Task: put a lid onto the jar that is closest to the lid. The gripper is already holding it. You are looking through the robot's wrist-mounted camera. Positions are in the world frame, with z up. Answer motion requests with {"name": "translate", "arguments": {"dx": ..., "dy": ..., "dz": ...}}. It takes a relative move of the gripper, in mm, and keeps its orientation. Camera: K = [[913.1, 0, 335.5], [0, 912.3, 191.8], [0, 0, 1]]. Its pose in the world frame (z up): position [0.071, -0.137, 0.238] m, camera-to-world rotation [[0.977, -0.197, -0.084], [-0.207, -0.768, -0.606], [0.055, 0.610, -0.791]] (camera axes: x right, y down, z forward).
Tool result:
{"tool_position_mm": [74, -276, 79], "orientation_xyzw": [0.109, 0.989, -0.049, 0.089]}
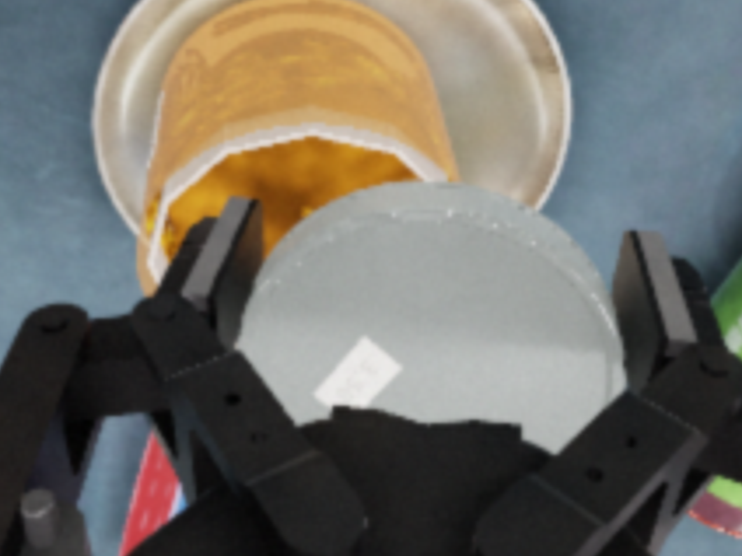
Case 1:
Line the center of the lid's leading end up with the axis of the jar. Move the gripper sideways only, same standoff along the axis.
{"name": "translate", "arguments": {"dx": -25, "dy": 11, "dz": 0}}
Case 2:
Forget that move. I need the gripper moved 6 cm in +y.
{"name": "translate", "arguments": {"dx": 0, "dy": 60, "dz": 0}}
